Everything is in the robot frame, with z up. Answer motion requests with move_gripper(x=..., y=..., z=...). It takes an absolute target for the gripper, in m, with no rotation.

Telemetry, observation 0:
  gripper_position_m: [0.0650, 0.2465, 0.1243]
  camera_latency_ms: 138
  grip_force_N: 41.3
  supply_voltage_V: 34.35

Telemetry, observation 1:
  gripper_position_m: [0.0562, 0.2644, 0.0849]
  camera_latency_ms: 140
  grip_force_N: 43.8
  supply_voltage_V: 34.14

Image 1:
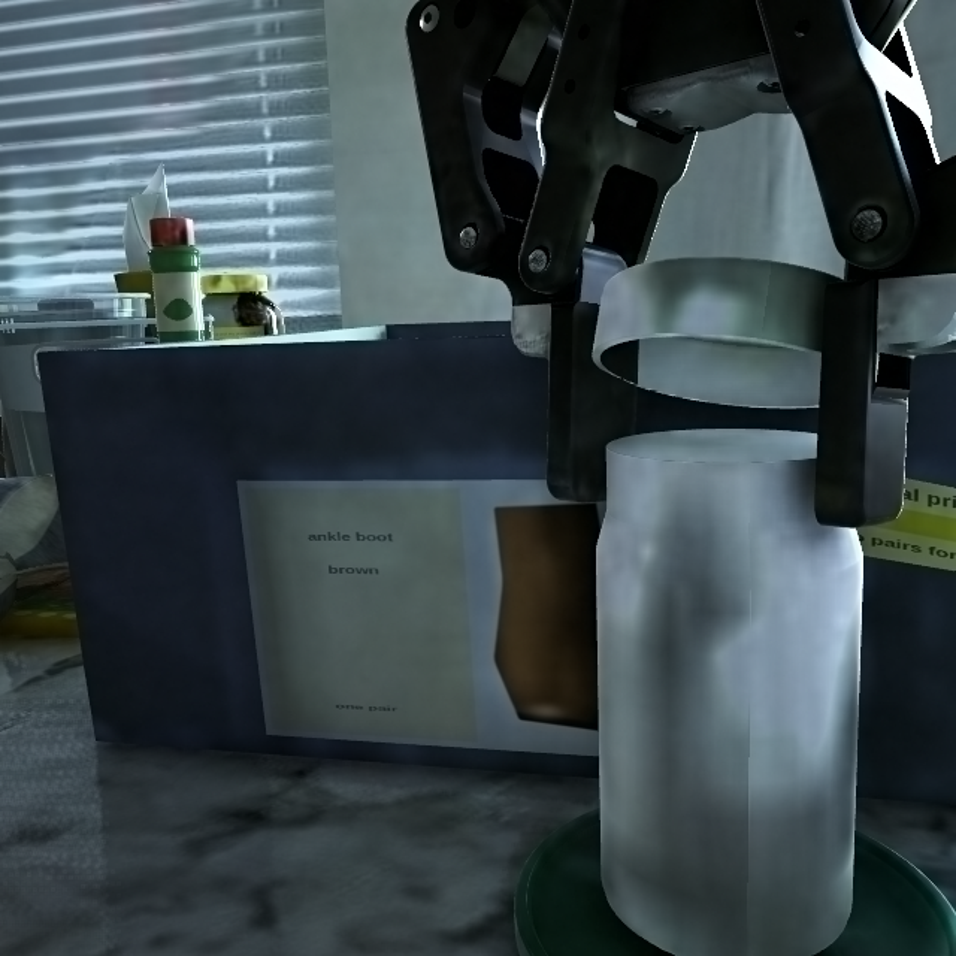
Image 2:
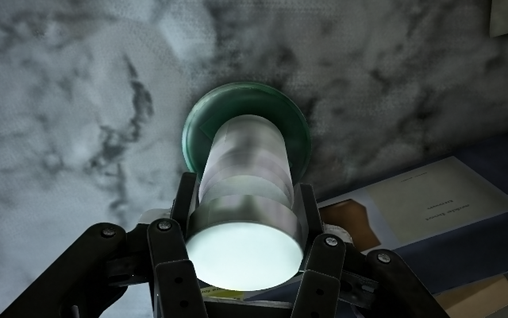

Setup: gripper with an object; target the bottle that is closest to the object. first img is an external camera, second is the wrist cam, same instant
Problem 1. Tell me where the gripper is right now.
[0.0562, 0.2644, 0.0849]
